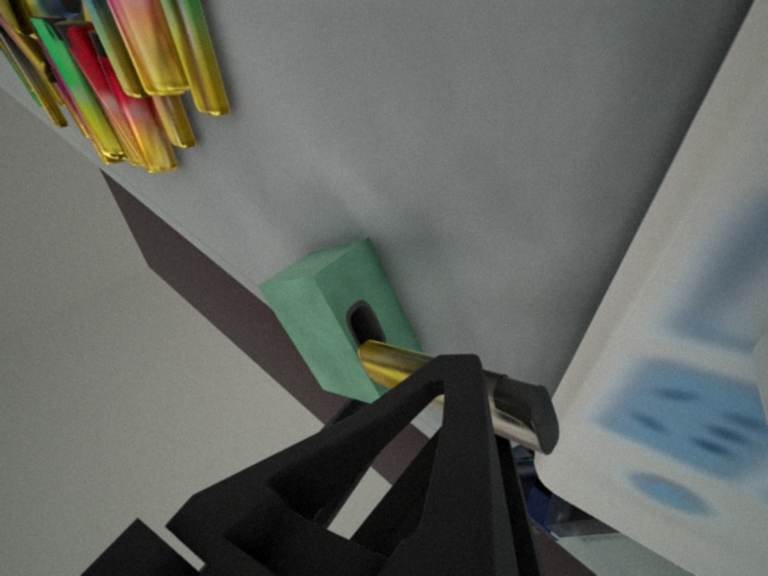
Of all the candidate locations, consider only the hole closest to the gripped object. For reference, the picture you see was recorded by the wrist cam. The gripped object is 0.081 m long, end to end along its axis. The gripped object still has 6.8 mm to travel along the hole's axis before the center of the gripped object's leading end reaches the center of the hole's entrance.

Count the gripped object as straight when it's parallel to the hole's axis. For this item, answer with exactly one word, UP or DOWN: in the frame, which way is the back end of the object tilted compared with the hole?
DOWN

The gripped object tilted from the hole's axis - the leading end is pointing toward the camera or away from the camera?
Away

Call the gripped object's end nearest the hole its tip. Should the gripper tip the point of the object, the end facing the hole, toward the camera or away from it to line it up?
Toward the camera

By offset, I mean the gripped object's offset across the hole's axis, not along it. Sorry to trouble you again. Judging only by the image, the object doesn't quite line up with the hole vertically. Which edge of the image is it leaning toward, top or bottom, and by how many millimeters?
Bottom, 13.6 mm

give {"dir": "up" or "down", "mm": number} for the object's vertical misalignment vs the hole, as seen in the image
{"dir": "down", "mm": 13.6}

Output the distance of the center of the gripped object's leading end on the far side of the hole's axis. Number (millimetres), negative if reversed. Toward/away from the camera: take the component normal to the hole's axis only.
-2.1

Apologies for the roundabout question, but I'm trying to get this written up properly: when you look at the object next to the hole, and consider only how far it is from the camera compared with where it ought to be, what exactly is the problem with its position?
It's too close to the camera
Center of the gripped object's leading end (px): (370, 360)
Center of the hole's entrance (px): (367, 330)
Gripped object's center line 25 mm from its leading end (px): (405, 372)
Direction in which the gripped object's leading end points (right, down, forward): [-0.60, -0.01, 0.80]
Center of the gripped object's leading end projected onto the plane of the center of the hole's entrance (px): (360, 358)
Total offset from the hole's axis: 13.8 mm
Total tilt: 9 deg
